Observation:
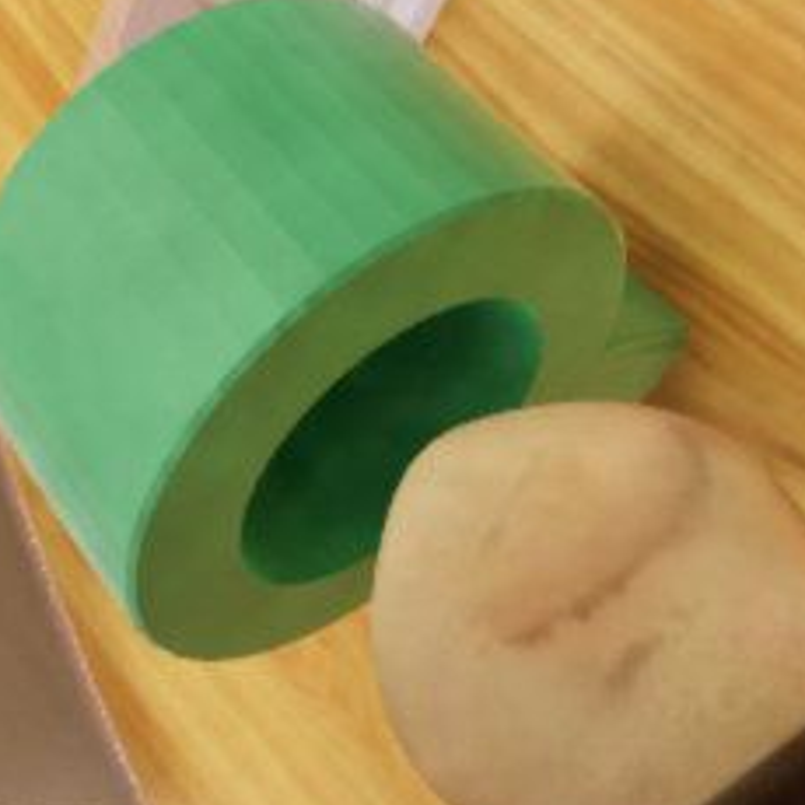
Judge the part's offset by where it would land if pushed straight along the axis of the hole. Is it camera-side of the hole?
Yes.
